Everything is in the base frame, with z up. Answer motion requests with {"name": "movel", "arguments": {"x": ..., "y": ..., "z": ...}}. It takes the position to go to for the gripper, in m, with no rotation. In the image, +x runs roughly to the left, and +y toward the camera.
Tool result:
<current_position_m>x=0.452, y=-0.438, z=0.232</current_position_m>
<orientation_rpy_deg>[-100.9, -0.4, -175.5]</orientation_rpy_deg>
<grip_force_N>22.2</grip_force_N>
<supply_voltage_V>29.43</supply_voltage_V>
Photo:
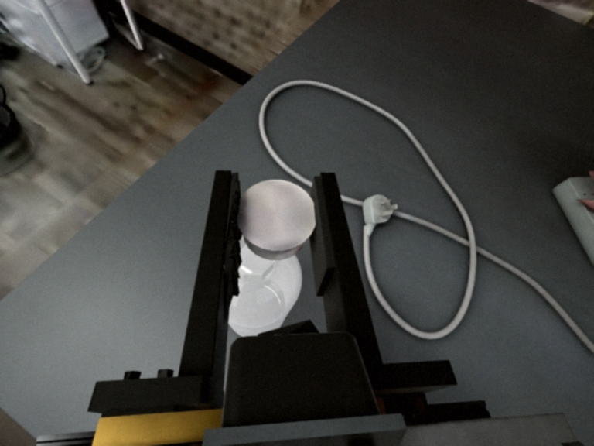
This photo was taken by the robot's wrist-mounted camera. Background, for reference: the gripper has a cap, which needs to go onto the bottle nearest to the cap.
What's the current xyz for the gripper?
x=0.452, y=-0.438, z=0.232
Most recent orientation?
[-100.9, -0.4, -175.5]
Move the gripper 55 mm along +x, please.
{"name": "movel", "arguments": {"x": 0.507, "y": -0.438, "z": 0.232}}
